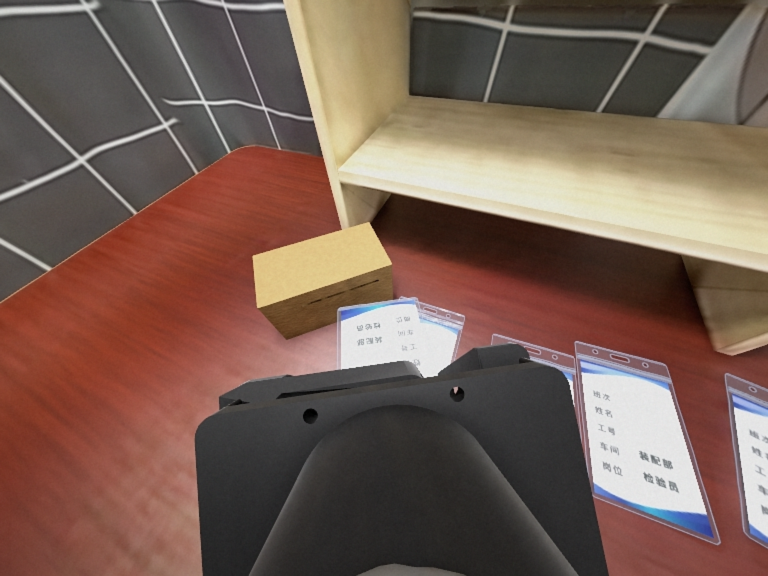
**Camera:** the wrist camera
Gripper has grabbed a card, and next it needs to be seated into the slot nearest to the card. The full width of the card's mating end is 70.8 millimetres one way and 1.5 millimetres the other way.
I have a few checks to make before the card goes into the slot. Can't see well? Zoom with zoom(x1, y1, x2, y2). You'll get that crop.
zoom(290, 190, 510, 410)
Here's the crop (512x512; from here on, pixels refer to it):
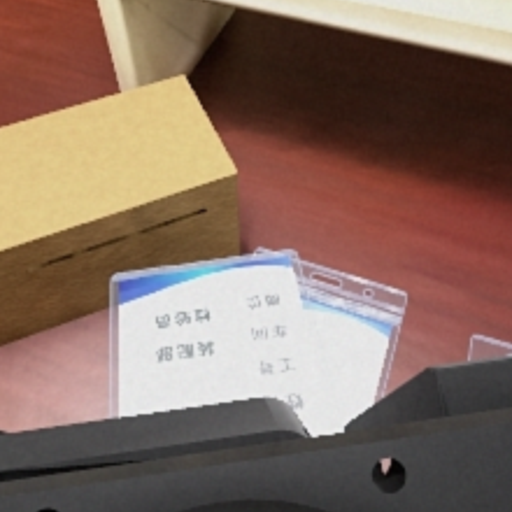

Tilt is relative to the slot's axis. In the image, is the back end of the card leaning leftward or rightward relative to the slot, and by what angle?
Leftward, 14°

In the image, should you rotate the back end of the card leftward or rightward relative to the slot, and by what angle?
Rightward, 14°

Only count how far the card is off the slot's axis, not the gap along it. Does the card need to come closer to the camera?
Yes.

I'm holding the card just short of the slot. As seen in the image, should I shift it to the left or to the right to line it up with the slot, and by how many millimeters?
To the left, 26.7 mm

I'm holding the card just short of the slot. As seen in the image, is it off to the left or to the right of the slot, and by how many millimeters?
To the right, 26.7 mm

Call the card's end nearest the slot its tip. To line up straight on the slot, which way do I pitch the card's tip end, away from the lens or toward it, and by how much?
Toward the lens, 6°
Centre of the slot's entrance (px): (119, 239)
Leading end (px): (203, 261)
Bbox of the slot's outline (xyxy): [27, 209, 206, 271]
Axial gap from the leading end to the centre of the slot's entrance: 20.5 mm
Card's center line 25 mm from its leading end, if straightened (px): (228, 316)
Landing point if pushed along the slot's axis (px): (185, 221)
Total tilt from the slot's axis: 15°
